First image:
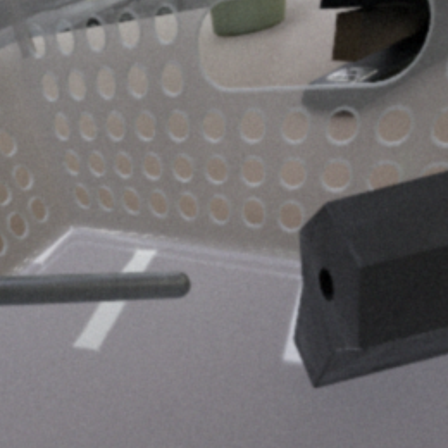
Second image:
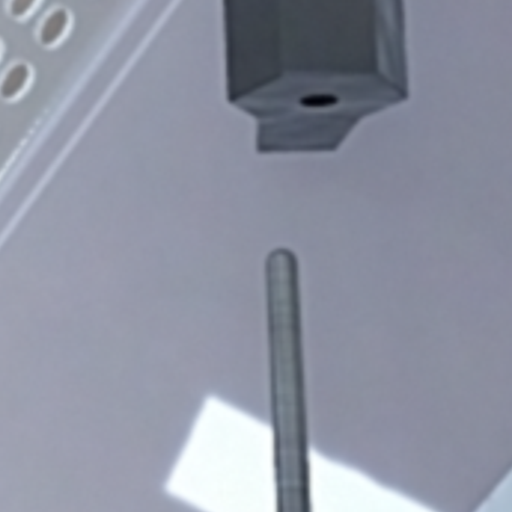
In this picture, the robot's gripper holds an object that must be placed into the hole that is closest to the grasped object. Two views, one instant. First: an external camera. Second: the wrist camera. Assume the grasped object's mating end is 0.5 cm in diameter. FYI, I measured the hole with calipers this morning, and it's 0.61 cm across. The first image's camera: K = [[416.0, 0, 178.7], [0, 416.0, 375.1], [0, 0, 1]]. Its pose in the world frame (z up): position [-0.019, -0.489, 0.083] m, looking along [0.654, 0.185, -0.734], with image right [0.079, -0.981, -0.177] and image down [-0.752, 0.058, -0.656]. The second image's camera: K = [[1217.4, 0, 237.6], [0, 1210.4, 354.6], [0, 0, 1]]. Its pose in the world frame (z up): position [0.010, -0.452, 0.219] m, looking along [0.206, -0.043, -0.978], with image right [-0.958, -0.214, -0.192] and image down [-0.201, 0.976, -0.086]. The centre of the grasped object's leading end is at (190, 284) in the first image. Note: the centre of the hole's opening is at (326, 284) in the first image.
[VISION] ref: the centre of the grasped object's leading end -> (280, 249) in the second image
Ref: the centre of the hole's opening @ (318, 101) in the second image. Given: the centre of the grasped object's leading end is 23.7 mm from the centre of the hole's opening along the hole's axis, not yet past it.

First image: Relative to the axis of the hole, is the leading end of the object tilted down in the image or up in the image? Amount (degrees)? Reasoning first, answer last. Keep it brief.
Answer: Leading end at (190, 284)
30 mm back along its center line: (20, 290)
If it were straight, that would be at (35, 324)
The difference has a component of 34.1 px up in the image
At about 5.73 px/mm, that's 34.1 / 5.73 = 6.0 mm
Its rear end leans asin(6.0 / 30) = 12° that way, so its leading end points down in the image
So: Down, 12 degrees
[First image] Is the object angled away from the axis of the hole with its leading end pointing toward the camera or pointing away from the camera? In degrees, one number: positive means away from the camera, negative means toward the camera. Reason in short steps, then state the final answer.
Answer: If it were straight, the object would be seen about 86° from end-on
It's seen about 74° from end-on
Its rear end leans 86 - 74 = 12° toward the camera, so its leading end points away from the camera
So: 12
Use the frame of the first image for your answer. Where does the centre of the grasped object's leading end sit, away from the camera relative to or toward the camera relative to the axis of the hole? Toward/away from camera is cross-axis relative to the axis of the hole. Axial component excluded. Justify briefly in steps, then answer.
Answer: The first image: leading end at (190, 284), hole at (326, 284)
The second image: leading end at (280, 249), hole at (318, 101)
Let g be the gap along the axis, d the offset away from the first image's camera, and s the offset downward in the first image
s ≈ -6.3 mm
In the first image it looks 23.2 mm out along the axis: 0.93 g + 0.36 d + 0.01 s = 23.2
In the second image it looks -6.9 mm across the axis (right is positive): -0.72 d + 0.7 s = -6.9
Solving: g = 23.7 mm, d = 3.5 mm
So: Away
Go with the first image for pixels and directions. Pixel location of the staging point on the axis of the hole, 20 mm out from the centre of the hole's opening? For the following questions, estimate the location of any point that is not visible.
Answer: (219, 312)
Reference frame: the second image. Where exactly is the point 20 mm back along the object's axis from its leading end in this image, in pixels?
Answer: (287, 370)
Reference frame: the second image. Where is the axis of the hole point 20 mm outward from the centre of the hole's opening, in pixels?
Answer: (324, 226)
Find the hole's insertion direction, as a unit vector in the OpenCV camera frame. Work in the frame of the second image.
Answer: [-0.04, -0.99, 0.10]
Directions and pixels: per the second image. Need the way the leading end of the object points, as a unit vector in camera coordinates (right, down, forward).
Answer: [-0.03, -0.92, 0.38]
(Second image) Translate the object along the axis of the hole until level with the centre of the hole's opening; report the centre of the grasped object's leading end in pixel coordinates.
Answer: (274, 100)
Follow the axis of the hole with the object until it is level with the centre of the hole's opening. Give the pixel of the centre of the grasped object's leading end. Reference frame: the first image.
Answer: (312, 252)
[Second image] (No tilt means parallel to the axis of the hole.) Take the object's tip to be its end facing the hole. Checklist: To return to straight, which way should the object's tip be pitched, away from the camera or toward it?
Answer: The tip should be pitched 17° toward the camera.
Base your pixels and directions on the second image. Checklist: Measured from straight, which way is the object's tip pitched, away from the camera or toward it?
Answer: The tip is pitched 17° away from the camera.
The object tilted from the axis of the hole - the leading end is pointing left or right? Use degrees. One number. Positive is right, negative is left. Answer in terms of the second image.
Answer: -1
